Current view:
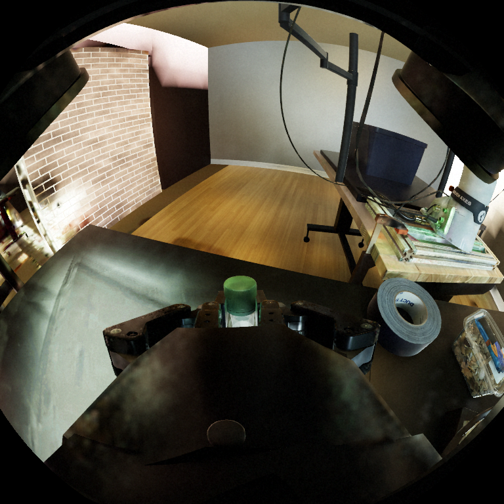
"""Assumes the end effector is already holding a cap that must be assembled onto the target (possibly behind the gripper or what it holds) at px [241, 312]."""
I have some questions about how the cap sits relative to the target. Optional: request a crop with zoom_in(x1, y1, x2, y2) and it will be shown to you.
zoom_in(190, 250, 290, 350)
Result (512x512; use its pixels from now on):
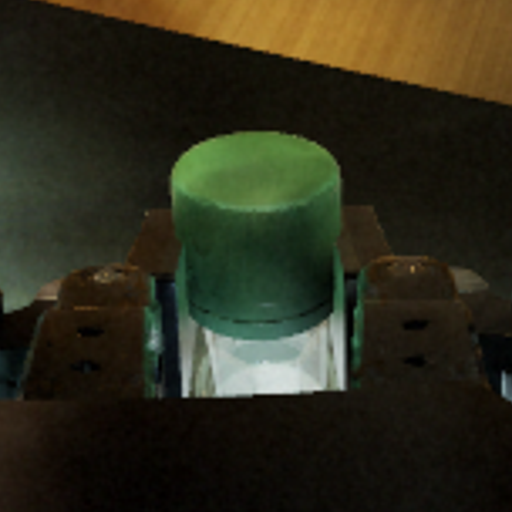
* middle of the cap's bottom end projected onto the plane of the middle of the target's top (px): (262, 312)
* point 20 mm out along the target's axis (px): (259, 245)

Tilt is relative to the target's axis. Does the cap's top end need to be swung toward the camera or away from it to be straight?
The top end needs to be swung toward the camera.

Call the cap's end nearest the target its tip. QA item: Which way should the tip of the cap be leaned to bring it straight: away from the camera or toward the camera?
The tip should be leaned 19° away from the camera.
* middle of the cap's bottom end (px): (261, 293)

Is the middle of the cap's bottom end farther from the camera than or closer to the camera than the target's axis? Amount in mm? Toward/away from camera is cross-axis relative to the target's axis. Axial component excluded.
farther, 1.6 mm

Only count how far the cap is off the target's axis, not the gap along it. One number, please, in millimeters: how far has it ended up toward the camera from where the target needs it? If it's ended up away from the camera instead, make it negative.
-1.6 mm
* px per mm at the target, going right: 6.3
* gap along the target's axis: 5.5 mm
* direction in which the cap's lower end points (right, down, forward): [0.01, 0.94, 0.35]
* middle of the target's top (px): (263, 320)
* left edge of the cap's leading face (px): (181, 296)
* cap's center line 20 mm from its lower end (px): (256, 183)
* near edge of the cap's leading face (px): (264, 342)
